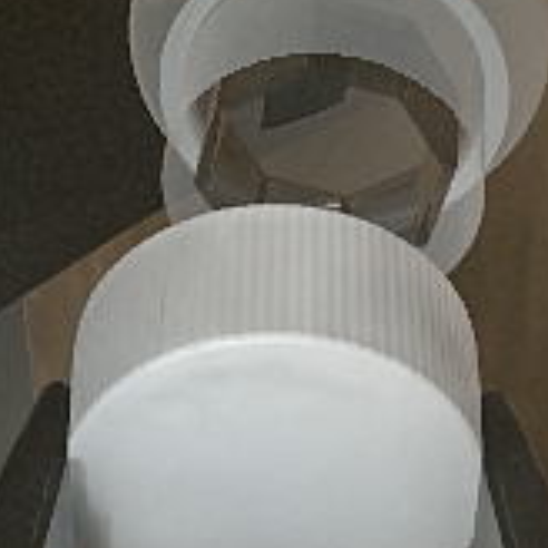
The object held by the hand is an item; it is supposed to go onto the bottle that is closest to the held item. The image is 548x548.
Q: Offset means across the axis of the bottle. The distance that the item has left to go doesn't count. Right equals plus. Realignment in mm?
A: 3 mm
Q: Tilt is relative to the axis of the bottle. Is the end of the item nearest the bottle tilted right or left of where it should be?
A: left
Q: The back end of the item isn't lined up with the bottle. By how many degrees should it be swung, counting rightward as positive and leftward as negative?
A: -4°
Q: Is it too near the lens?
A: No
